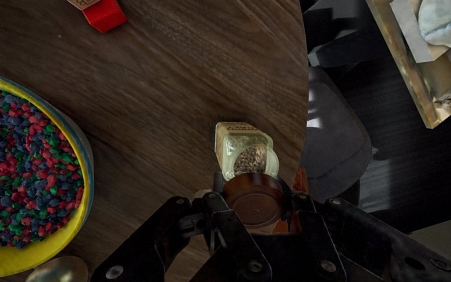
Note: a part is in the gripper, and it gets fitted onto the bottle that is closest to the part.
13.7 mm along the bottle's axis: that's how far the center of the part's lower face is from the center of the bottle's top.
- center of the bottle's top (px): (255, 168)
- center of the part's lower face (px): (251, 195)
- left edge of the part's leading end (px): (219, 195)
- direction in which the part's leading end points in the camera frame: [-0.04, -0.53, 0.85]
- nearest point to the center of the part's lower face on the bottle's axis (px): (261, 175)
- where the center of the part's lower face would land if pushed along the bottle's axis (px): (246, 187)
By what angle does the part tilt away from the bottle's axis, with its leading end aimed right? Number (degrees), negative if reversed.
5.7
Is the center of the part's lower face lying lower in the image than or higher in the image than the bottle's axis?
lower
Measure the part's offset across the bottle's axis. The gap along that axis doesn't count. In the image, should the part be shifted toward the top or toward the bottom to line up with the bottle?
Toward the top
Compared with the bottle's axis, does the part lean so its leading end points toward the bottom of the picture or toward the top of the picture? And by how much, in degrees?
18.3° up
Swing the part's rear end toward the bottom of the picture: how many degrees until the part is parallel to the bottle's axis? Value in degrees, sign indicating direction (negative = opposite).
-18.3
